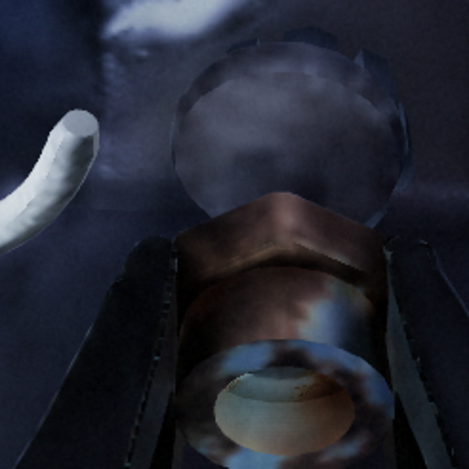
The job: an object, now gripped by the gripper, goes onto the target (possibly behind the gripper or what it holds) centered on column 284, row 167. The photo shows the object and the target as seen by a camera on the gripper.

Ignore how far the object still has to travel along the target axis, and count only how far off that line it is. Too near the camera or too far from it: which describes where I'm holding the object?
Too far from it.
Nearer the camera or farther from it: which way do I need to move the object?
Nearer the camera.
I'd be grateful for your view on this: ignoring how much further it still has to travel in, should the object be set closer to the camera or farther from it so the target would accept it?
closer
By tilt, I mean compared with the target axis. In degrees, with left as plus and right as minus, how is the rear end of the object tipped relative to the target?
-4°
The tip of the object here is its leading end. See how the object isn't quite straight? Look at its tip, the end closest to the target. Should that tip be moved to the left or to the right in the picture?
Right
